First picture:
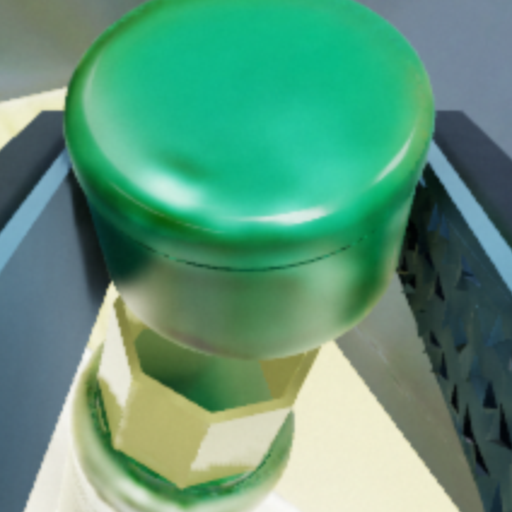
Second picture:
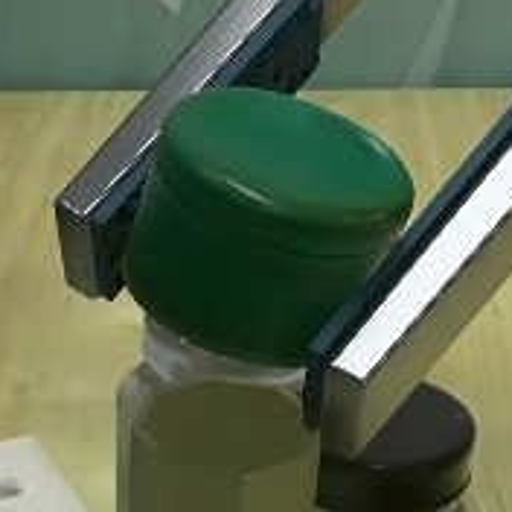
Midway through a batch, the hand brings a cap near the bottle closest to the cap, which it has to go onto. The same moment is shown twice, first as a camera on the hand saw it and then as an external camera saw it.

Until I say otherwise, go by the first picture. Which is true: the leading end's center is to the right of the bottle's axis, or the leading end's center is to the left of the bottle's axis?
Left
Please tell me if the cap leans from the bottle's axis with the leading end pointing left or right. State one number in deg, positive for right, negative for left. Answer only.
13
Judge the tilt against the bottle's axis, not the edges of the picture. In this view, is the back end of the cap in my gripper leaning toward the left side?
Yes
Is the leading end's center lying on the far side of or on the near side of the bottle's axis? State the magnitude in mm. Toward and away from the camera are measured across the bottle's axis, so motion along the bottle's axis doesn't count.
0 mm
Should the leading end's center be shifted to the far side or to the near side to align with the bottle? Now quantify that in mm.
0 mm
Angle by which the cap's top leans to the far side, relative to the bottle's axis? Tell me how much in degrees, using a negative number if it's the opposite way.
-9
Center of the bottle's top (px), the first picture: (219, 323)
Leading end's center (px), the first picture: (251, 225)
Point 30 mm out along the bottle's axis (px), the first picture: (276, 172)
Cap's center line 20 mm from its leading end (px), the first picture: (247, 105)
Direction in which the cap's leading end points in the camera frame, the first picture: [0.03, 0.65, 0.76]
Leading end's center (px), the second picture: (237, 298)
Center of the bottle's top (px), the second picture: (227, 421)
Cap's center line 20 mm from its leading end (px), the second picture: (285, 169)
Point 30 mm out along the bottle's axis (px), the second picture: (240, 231)
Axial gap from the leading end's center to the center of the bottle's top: 20 mm
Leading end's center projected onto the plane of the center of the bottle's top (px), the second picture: (228, 424)
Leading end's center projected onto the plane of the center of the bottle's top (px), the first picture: (216, 319)
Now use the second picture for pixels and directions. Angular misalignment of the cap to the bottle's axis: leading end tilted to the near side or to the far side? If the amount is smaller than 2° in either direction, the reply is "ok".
Far side
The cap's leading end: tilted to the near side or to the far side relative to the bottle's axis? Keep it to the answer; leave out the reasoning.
Far side
